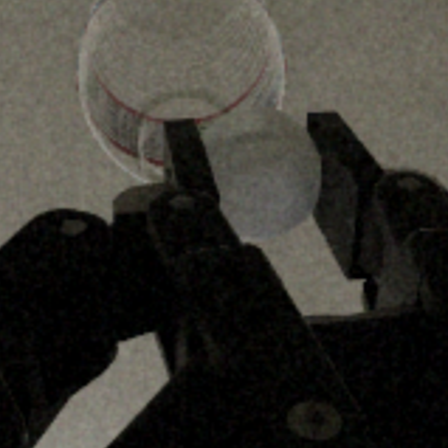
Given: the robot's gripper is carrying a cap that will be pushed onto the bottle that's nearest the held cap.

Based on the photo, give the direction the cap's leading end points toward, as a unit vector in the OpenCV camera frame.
[-0.02, -0.41, 0.91]
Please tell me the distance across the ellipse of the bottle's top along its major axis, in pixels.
95 px
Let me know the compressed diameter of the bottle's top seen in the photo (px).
83 px
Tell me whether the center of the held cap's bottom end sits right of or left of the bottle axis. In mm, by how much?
Right, 14.7 mm
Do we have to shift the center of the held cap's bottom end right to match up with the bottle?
No
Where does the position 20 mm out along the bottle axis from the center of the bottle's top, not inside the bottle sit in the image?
(190, 205)
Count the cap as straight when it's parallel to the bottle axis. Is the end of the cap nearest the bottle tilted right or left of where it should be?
left
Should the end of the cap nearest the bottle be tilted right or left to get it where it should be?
right
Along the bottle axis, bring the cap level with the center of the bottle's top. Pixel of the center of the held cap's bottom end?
(248, 144)
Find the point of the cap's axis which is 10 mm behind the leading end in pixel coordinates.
(261, 186)
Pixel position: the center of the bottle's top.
(187, 161)
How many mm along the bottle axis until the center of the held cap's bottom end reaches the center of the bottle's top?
9.4 mm
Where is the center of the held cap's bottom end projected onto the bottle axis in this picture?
(188, 180)
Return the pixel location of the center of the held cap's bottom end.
(252, 164)
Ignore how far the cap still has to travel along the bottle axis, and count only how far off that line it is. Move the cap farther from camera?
Yes
